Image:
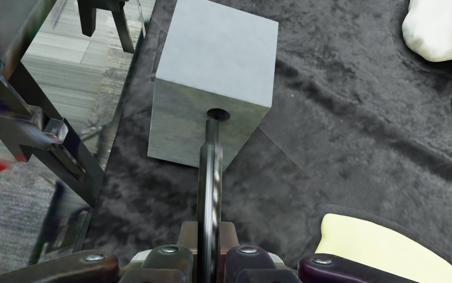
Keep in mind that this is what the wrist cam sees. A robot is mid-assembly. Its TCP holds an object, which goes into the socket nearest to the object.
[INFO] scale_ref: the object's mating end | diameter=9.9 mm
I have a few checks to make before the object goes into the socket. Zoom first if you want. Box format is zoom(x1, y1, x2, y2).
zoom(150, 80, 270, 200)
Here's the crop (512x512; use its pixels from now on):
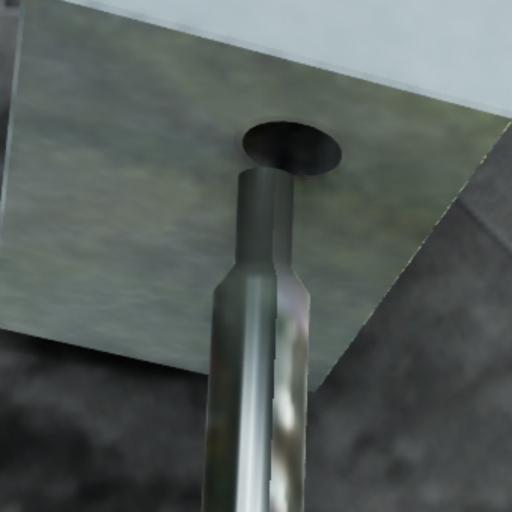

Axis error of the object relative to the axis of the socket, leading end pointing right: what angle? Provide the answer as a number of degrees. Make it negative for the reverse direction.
-7

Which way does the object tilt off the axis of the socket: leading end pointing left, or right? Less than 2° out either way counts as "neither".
Left

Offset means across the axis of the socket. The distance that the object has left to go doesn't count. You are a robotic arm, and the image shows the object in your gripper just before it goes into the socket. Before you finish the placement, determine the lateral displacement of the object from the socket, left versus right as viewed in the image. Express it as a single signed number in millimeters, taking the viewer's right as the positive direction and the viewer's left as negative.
-2.2 mm

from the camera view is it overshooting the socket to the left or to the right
to the left

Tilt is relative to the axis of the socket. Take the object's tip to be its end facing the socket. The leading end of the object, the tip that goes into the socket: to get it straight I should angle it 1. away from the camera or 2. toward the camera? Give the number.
1

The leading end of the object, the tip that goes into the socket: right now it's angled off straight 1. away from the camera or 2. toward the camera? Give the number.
2

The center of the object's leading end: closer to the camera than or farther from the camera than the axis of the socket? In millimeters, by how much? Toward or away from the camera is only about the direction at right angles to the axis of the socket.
Farther, 3.1 mm

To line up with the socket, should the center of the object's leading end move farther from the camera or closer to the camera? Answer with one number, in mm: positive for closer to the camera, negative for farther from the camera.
+3.1
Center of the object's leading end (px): (266, 178)
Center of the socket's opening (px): (292, 149)
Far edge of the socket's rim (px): (287, 174)
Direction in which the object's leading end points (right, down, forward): [0.02, -0.94, 0.33]
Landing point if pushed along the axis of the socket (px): (269, 160)
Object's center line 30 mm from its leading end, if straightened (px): (219, 444)
